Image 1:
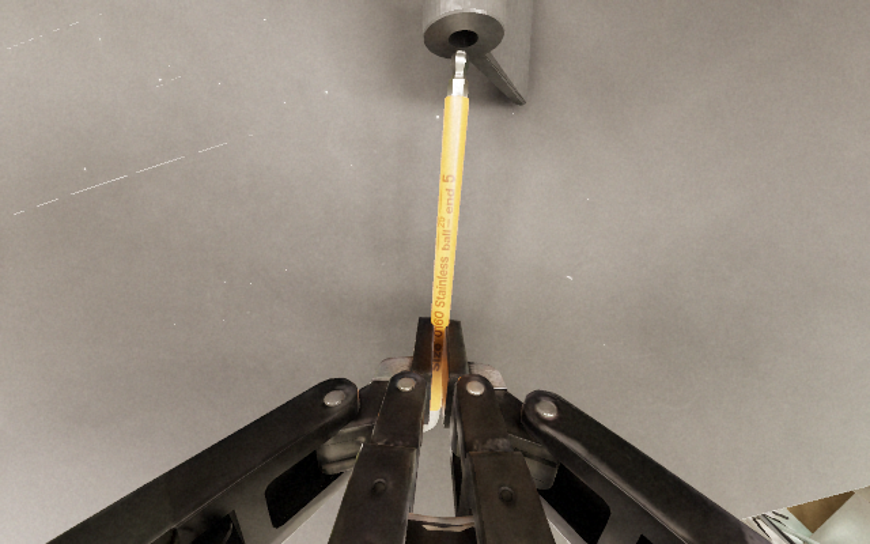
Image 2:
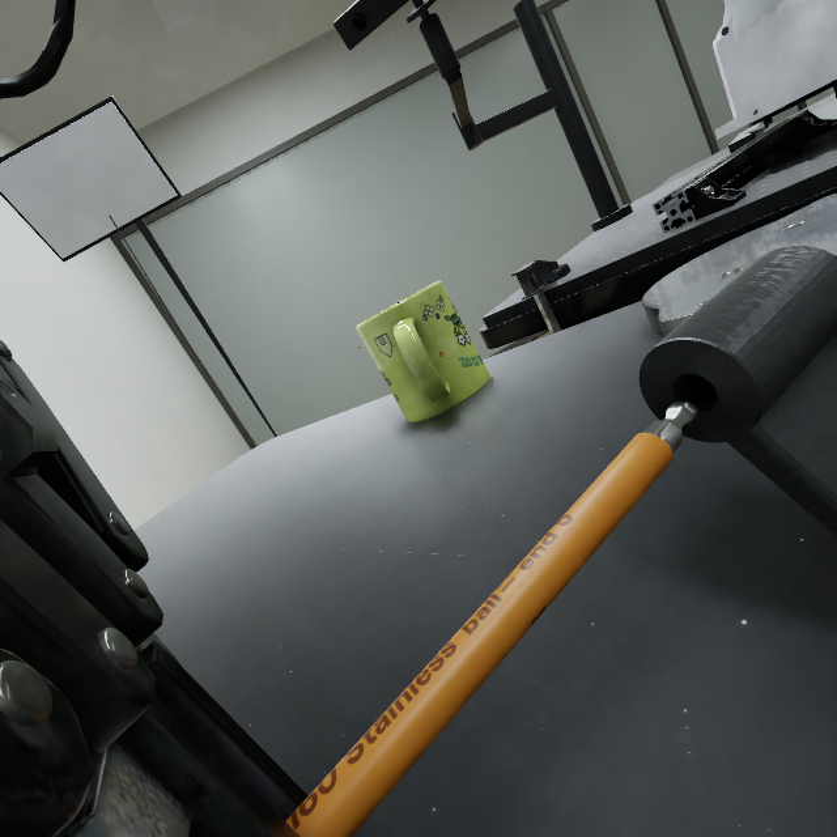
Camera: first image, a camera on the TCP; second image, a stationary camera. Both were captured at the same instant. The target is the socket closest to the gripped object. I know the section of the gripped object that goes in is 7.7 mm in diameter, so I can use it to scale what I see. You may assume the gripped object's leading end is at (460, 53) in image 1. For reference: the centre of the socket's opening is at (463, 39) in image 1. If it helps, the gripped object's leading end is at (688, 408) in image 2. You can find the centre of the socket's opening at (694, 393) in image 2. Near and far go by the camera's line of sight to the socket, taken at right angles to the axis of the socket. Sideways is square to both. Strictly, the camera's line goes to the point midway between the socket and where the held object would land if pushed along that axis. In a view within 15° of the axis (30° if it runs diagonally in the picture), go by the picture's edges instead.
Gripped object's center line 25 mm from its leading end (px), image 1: (453, 144)
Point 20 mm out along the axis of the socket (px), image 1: (462, 115)
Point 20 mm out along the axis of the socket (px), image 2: (636, 449)
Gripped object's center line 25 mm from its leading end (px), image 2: (613, 494)
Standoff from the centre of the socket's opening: 2.5 mm
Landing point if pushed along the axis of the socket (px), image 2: (695, 402)
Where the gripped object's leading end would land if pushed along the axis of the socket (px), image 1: (460, 43)
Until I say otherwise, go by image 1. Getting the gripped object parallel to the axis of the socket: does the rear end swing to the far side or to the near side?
Near side
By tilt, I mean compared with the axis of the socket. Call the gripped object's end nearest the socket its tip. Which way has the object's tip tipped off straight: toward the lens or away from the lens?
Toward the lens, by 7°.
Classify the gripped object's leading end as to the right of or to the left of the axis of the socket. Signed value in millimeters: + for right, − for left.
-0.7
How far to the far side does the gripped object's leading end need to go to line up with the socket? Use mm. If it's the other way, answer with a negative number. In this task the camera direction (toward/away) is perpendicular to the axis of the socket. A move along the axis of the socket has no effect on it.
-2.0
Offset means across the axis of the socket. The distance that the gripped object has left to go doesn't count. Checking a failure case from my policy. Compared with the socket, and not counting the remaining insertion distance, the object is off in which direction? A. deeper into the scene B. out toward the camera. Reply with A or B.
A
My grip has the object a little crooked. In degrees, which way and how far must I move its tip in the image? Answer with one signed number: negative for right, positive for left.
5°
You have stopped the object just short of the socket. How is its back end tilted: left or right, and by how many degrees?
Left, 5°
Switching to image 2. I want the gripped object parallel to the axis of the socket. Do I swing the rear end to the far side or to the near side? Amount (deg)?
8° to the near side
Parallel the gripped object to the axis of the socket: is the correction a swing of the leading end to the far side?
Yes
